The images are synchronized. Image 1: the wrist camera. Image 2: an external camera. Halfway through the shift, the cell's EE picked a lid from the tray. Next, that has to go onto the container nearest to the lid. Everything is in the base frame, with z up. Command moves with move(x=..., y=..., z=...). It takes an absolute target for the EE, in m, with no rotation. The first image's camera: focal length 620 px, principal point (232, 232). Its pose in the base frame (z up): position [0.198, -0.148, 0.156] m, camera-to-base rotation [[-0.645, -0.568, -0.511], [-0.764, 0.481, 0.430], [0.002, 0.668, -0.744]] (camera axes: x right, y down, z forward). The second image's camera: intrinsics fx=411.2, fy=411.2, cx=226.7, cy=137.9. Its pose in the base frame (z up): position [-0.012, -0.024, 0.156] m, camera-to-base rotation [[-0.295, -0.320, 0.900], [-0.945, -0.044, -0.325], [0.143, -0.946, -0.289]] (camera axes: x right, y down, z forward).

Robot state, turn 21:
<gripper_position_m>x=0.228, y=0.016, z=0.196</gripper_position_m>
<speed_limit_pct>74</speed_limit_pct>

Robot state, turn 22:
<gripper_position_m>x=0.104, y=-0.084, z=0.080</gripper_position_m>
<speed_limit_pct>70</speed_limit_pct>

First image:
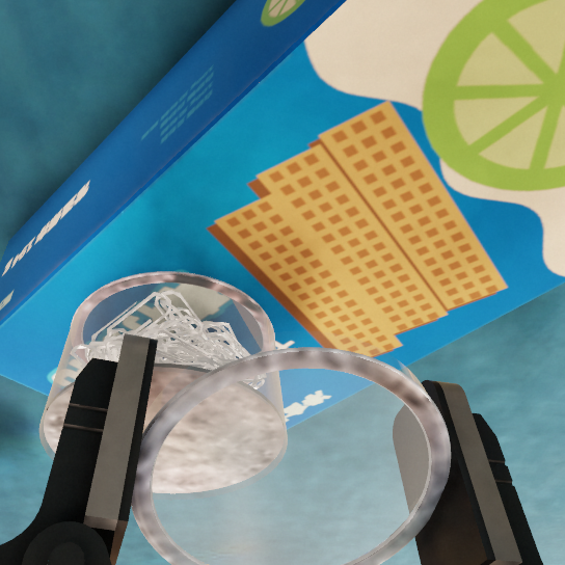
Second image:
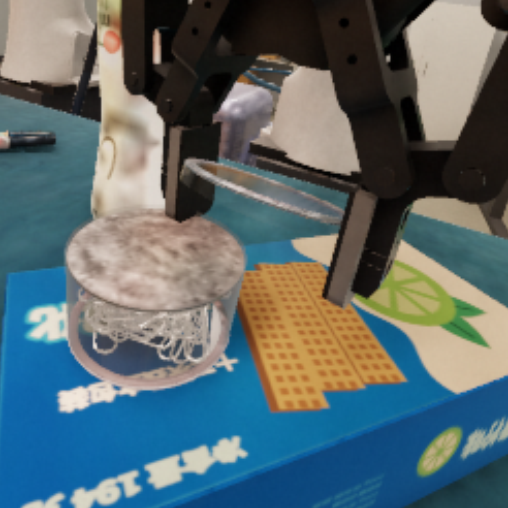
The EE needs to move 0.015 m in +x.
move(x=0.119, y=-0.084, z=0.080)

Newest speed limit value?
70%
